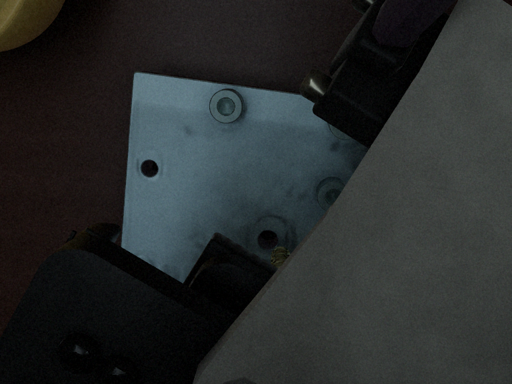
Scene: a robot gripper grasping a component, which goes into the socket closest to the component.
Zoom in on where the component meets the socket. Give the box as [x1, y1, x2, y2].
[240, 210, 340, 310]
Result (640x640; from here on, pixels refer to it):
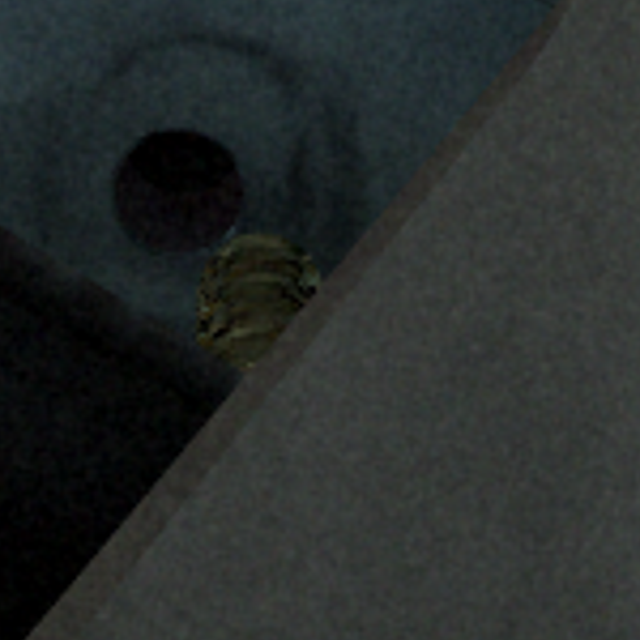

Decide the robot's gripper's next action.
Move the component 5.7 mm left and 4.1 mm to the near side. Then slide it straight in.

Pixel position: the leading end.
(265, 282)

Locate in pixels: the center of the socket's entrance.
(179, 193)

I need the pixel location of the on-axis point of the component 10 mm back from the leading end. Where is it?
(263, 339)

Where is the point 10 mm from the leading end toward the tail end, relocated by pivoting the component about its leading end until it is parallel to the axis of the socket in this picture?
(264, 340)

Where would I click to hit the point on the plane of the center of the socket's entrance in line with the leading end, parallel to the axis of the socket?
(265, 260)
